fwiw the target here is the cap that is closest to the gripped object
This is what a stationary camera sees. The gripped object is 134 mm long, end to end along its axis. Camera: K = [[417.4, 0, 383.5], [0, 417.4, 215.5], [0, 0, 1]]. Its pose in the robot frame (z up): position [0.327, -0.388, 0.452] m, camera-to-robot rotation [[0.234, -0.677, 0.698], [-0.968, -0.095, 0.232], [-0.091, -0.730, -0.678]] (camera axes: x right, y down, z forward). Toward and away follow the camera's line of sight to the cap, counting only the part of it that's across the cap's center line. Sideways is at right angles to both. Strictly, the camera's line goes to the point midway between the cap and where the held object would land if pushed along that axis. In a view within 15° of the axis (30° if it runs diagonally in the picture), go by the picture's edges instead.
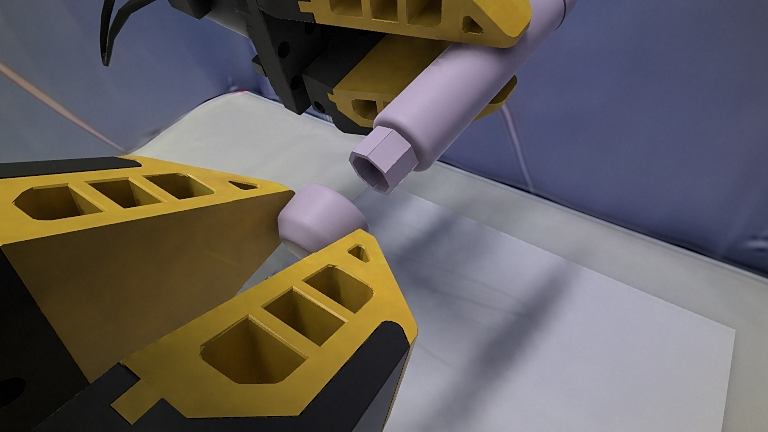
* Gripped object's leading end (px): (370, 174)
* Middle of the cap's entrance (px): (338, 208)
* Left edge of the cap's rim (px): (310, 186)
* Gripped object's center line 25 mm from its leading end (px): (423, 119)
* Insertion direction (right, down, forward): [-0.54, 0.76, -0.38]
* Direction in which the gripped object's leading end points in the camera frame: [-0.64, 0.70, -0.32]
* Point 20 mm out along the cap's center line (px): (378, 155)
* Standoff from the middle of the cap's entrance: 14.7 mm
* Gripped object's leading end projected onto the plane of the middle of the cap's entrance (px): (340, 213)
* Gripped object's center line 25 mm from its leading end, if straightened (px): (415, 115)
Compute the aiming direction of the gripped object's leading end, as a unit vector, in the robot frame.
[-0.85, 0.48, -0.23]
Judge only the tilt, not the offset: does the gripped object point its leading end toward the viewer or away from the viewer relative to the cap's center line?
Away
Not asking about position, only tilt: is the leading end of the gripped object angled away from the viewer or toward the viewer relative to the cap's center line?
Away
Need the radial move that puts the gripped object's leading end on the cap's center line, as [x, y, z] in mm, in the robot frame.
[-0.6, 0.1, 2.4]
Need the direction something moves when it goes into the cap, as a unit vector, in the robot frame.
[-0.90, 0.36, -0.25]
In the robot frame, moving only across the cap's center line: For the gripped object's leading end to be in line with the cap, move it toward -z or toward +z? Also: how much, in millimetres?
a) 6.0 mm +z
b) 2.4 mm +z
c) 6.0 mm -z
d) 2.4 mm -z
b
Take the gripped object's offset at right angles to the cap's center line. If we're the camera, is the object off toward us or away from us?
away from us
